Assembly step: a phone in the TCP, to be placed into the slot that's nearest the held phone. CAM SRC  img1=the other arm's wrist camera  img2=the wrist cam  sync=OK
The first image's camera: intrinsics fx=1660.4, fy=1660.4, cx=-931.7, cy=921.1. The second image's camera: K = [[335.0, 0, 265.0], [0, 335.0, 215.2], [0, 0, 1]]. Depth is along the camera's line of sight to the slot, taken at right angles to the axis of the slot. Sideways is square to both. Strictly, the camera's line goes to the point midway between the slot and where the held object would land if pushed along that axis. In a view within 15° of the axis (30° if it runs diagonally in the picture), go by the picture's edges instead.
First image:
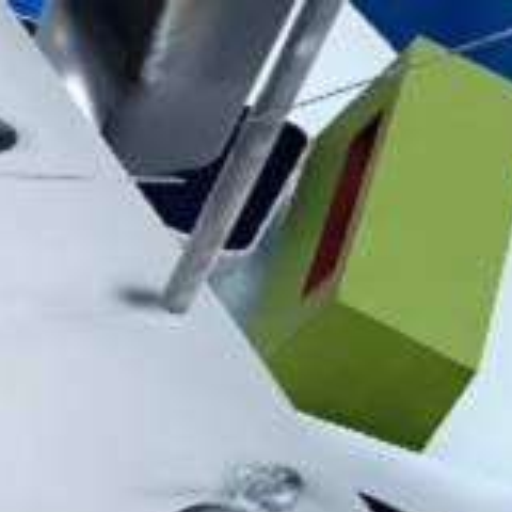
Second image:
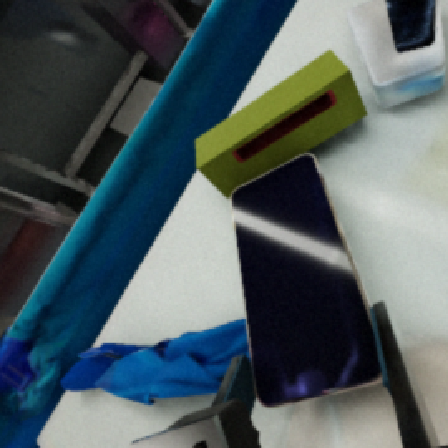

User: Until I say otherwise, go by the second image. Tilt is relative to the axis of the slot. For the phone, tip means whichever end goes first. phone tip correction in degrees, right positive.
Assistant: -4.3

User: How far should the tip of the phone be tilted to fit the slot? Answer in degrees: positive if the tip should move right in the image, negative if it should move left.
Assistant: -4.3°

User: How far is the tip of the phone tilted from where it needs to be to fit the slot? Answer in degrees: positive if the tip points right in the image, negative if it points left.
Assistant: +4.3°

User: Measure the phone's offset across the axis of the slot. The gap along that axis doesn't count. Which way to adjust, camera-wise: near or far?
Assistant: Near.

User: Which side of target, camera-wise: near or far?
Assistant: Far.

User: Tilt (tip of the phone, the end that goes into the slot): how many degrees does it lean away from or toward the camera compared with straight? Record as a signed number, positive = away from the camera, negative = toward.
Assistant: -10.2°

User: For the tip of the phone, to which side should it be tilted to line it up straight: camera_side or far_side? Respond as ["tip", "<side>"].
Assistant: ["tip", "far_side"]

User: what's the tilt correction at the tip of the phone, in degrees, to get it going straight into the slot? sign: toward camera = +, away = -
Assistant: -10.2°

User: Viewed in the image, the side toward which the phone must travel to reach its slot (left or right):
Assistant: Right
